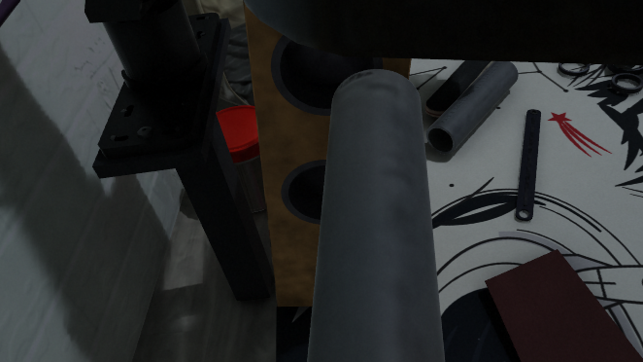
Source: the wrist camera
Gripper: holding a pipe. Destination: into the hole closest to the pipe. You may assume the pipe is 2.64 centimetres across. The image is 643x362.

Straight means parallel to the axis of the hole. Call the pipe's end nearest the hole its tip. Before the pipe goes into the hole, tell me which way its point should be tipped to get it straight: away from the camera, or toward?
Away
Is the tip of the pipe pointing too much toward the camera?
Yes
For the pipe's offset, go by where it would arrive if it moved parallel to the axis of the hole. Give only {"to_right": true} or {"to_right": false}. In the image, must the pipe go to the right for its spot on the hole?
{"to_right": false}
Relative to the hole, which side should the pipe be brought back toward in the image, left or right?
Left
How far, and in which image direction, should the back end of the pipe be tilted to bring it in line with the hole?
4° to the right
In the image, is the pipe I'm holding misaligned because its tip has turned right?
Yes
